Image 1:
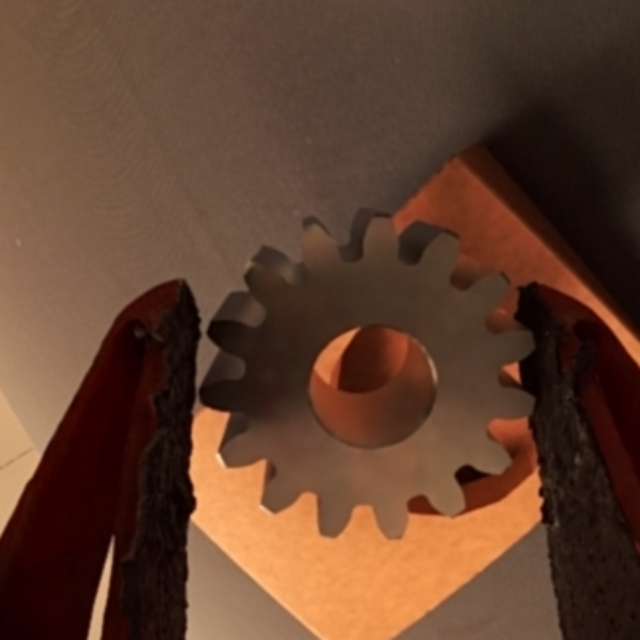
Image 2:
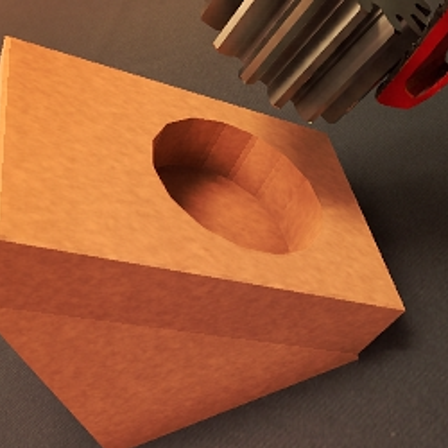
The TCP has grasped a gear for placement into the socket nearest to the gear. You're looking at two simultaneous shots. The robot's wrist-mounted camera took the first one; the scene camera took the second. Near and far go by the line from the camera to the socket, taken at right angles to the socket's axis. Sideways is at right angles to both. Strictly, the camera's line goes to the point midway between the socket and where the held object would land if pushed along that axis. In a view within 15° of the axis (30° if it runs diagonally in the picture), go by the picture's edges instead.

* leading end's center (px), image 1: (358,345)
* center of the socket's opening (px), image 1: (441,410)
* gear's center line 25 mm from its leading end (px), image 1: (372,388)
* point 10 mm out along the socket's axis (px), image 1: (441,427)
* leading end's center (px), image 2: (277,50)
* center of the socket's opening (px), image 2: (240,181)
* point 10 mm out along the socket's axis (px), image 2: (262,147)
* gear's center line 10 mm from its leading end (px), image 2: (306,15)
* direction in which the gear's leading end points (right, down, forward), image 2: [-0.53, 0.48, 0.71]
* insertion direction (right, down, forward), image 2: [-0.40, 0.61, 0.68]
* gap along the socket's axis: 21.7 mm
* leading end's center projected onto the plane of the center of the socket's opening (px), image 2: (233,126)
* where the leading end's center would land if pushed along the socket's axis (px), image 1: (371,321)
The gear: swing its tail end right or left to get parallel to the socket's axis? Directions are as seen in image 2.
left
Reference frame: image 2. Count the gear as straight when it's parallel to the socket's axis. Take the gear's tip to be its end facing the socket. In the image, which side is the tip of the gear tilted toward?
Left
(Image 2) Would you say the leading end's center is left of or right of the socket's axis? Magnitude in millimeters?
left, 8.1 mm
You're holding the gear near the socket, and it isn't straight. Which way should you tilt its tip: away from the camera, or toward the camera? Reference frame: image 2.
toward
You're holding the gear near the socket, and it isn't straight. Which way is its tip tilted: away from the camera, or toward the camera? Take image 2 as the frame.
away
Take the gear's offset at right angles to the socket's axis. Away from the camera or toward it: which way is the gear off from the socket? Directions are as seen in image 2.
away
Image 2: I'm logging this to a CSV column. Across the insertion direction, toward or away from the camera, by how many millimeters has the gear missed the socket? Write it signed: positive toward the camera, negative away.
-19.6
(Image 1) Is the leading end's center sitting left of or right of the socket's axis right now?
left
